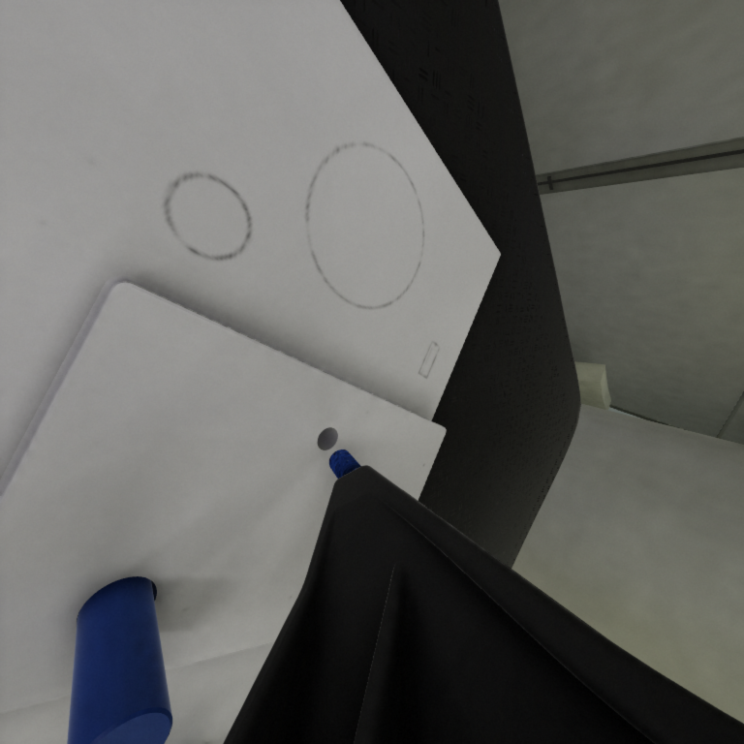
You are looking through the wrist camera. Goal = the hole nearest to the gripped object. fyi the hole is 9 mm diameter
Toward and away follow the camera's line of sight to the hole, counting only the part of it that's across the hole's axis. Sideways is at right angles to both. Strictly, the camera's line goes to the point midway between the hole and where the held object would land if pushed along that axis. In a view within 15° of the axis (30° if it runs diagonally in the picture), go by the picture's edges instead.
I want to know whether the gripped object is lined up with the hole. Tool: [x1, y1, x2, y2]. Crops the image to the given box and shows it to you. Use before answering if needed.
[290, 390, 390, 490]
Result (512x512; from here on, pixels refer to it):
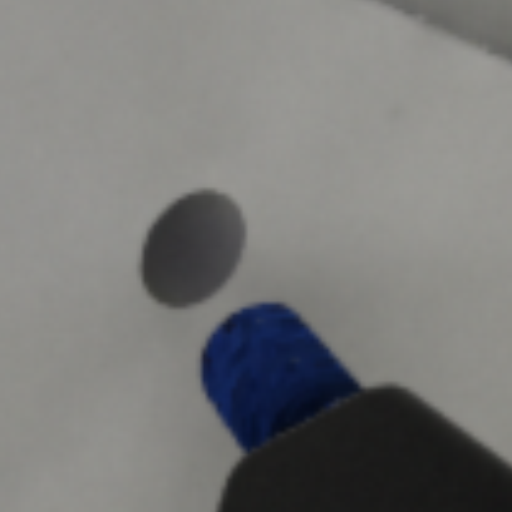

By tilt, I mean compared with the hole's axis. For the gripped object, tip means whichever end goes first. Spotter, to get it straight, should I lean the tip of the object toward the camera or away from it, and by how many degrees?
Toward the camera, 16°

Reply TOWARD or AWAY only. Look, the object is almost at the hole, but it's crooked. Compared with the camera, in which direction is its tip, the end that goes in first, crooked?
AWAY

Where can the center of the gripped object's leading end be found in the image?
(254, 357)

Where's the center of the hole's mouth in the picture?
(195, 249)

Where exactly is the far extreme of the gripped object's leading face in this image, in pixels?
(295, 389)

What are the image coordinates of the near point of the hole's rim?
(157, 221)

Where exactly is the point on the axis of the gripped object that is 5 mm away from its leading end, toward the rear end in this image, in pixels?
(277, 387)

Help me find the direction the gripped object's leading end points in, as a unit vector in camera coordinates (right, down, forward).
[-0.40, -0.14, 0.91]

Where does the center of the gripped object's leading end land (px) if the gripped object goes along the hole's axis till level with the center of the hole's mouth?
(167, 290)
